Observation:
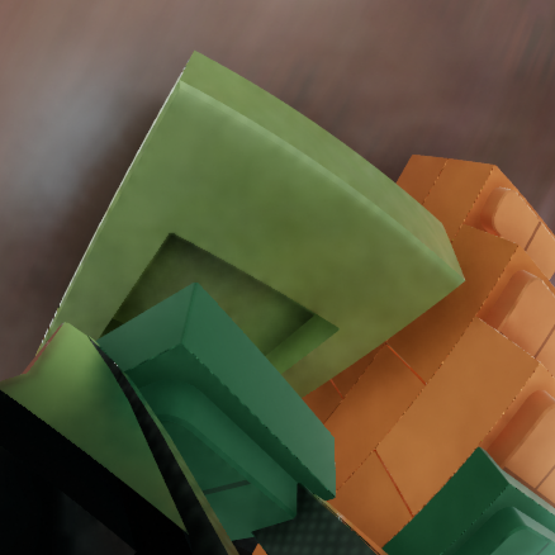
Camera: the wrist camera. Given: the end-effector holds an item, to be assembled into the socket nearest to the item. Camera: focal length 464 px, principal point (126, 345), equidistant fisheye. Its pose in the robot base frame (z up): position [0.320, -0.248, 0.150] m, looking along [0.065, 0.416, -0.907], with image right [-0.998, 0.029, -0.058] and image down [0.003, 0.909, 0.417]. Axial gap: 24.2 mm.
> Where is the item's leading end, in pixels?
(179, 411)

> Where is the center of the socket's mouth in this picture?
(209, 337)

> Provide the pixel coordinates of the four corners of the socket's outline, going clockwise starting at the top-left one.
(170, 231), (340, 328), (233, 408), (94, 344)

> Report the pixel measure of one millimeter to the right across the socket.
5.3

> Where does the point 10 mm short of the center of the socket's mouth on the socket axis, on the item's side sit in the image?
(201, 380)

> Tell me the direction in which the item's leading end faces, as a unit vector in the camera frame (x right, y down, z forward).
[0.25, -0.69, 0.68]

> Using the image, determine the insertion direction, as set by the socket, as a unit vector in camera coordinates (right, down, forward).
[0.24, -0.76, 0.60]

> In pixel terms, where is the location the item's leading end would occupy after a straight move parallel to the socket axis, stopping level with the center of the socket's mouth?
(204, 289)

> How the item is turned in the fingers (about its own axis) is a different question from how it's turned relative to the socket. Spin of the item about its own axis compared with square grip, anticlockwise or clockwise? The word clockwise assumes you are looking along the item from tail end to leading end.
clockwise

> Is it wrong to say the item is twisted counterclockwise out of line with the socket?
Yes

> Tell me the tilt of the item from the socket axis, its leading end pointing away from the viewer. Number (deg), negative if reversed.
6.1

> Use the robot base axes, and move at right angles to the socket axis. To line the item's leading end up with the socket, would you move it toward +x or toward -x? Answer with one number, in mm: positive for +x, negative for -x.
-2

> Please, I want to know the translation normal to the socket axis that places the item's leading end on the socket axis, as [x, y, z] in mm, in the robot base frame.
[-1.8, 10.9, -5.0]

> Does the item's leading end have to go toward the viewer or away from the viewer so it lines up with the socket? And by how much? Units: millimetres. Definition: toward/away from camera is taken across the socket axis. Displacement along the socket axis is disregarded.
away, 12 mm

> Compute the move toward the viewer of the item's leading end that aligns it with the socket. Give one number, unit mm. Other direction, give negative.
-12

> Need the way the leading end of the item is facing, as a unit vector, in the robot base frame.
[-0.21, -0.33, -0.92]
